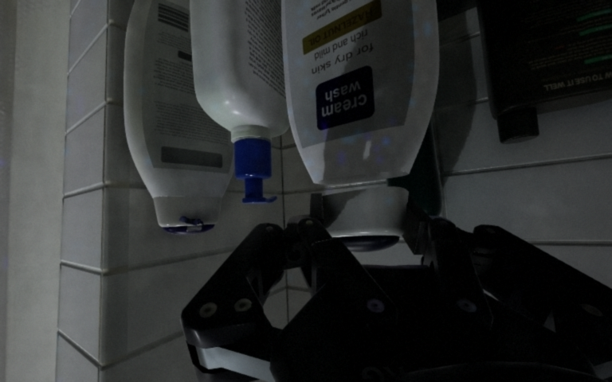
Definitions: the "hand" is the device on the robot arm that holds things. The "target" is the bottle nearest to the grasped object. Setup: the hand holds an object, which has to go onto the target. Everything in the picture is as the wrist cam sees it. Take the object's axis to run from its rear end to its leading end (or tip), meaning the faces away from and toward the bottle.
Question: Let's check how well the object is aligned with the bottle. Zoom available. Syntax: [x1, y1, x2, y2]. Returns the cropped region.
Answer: [230, 130, 430, 330]
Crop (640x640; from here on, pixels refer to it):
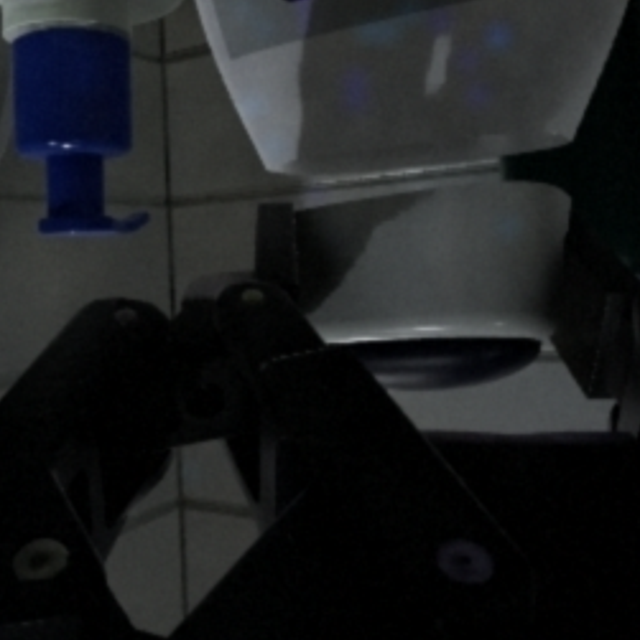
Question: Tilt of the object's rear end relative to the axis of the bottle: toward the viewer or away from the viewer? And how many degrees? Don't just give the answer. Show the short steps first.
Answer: If it were straight, the object would be seen about 87° from end-on
It's seen about 77° from end-on
Its rear end leans 87 - 77 = 10° toward the viewer, so its leading end points away from the viewer
Final answer: Toward, 10 degrees
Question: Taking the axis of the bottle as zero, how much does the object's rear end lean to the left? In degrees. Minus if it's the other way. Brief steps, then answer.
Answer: Leading end at (411,213)
30 mm back along its center line: (418,365)
If it were straight, that would be at (421,364)
The difference has a component of 2.7 px to the left
At about 5.26 px/mm, that's 2.7 / 5.26 = 0.5 mm
Its rear end leans asin(0.5 / 30) = 1° that way, so its leading end points to the right
Final answer: 1
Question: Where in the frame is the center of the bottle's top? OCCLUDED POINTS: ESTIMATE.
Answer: (409,156)
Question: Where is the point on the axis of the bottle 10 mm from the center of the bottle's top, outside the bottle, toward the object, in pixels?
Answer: (412,206)
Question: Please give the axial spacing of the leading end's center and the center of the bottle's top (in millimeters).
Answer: 11.2 mm
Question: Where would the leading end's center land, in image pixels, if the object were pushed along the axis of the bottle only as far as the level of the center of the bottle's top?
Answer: (407,158)
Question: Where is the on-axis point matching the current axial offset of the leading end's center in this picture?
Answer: (413,212)
